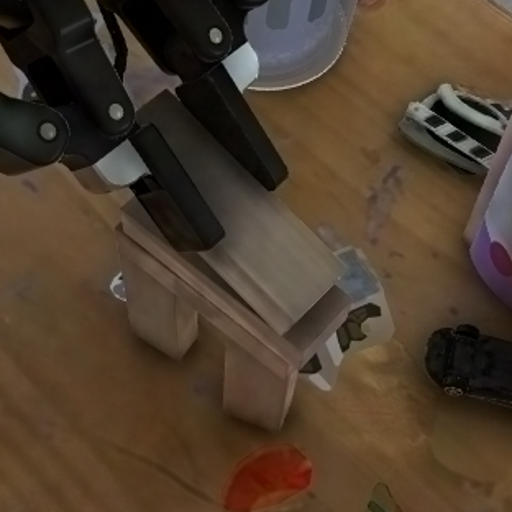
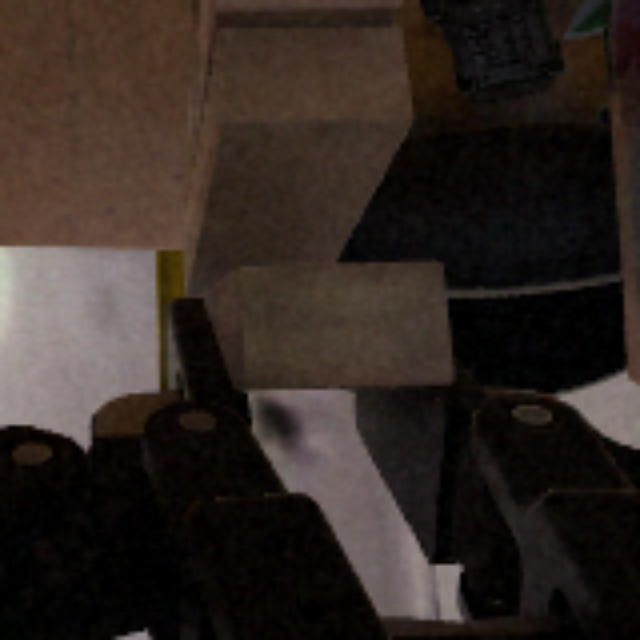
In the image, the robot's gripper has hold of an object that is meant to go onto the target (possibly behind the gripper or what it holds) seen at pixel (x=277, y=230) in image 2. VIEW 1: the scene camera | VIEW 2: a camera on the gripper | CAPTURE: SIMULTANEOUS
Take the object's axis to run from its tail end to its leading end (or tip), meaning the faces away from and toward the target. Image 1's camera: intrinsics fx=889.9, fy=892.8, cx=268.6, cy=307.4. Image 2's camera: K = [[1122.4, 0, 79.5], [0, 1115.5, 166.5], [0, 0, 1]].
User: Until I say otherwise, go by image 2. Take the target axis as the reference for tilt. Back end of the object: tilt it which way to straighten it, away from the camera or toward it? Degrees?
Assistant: Toward the camera, 14°
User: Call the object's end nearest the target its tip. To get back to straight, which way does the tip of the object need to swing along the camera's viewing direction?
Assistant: Away from the camera
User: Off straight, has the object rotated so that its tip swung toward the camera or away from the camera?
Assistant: Toward the camera
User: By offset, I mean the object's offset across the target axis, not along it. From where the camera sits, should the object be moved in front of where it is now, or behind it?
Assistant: behind
